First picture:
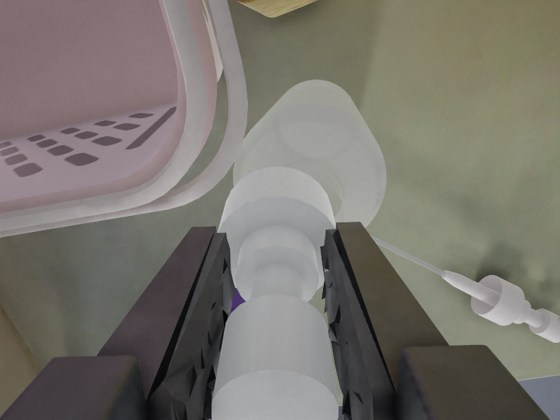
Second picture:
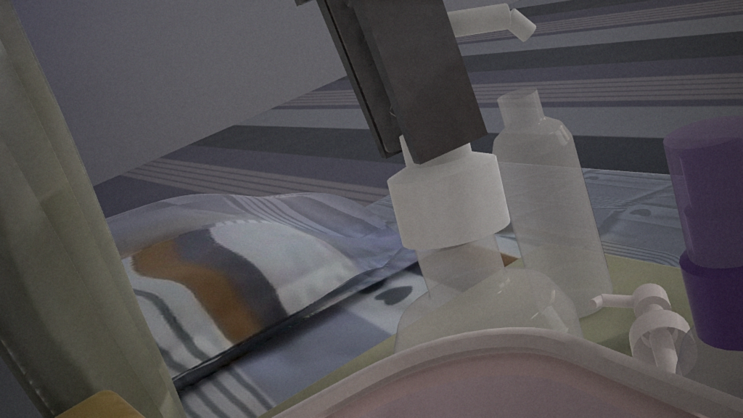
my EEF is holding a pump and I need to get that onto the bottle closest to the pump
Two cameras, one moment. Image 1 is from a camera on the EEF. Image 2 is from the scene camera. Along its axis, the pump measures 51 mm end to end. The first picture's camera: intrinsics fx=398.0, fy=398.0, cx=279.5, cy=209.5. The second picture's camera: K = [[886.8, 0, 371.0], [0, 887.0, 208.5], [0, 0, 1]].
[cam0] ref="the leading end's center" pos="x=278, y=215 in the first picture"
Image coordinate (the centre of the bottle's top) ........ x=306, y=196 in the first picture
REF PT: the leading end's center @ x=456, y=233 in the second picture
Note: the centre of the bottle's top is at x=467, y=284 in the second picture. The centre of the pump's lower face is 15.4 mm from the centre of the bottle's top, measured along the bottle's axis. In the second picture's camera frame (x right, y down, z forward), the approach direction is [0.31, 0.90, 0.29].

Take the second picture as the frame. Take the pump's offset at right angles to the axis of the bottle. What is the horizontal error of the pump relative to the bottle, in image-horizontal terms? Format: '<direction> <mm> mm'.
right 1 mm
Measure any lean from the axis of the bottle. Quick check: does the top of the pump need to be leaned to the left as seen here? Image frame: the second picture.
Yes.
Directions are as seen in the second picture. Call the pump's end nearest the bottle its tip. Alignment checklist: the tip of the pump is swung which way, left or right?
left
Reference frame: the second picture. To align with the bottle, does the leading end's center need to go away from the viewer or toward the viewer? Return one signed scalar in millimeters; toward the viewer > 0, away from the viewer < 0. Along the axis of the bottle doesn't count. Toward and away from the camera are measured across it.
-6
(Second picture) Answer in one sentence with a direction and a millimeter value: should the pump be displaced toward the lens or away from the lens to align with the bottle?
It should be displaced 6 mm away from the lens.
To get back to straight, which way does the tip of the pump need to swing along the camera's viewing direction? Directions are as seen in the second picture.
Away from the camera
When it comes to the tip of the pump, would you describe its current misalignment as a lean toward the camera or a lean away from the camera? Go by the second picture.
Toward
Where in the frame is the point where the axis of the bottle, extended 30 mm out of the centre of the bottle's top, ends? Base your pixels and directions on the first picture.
x=300, y=247
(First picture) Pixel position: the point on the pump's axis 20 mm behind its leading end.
x=276, y=269
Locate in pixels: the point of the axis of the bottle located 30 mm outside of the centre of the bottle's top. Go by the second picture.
x=430, y=169
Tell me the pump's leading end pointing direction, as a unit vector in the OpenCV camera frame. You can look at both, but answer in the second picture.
[0.20, 0.96, 0.18]
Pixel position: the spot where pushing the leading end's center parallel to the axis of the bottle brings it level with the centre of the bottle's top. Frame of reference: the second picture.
x=475, y=293
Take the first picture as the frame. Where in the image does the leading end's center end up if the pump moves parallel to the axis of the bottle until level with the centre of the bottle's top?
x=284, y=193
